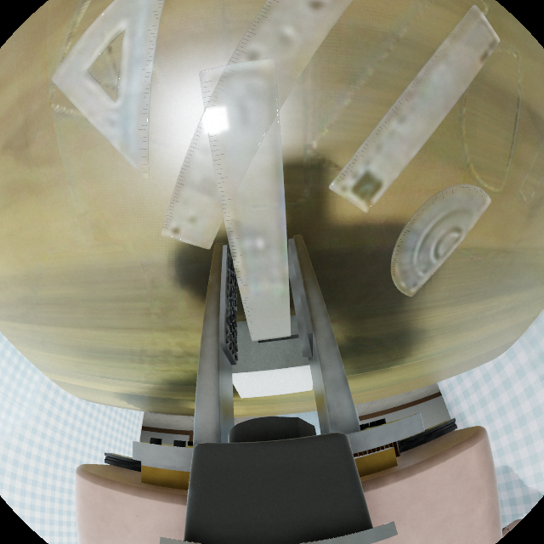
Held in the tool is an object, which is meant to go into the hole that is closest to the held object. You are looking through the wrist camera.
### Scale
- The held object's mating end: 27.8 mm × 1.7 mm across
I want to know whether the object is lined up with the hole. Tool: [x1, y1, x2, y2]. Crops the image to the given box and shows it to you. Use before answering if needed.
[200, 230, 340, 370]
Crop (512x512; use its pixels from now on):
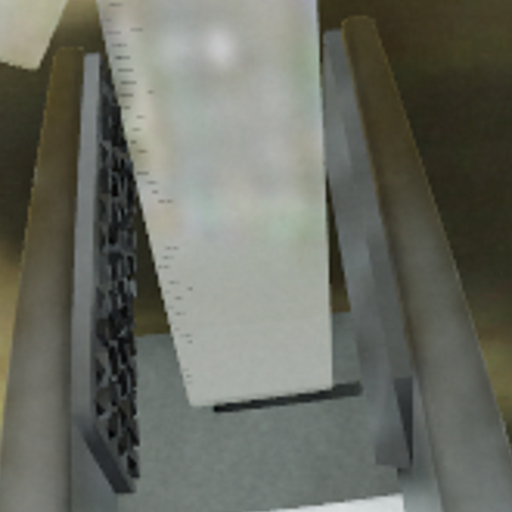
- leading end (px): (260,397)
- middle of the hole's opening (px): (287,398)
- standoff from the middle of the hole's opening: 1.5 mm
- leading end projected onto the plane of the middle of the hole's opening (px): (261,401)
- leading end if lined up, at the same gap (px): (287,393)
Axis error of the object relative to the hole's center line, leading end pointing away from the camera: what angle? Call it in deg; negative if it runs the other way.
0
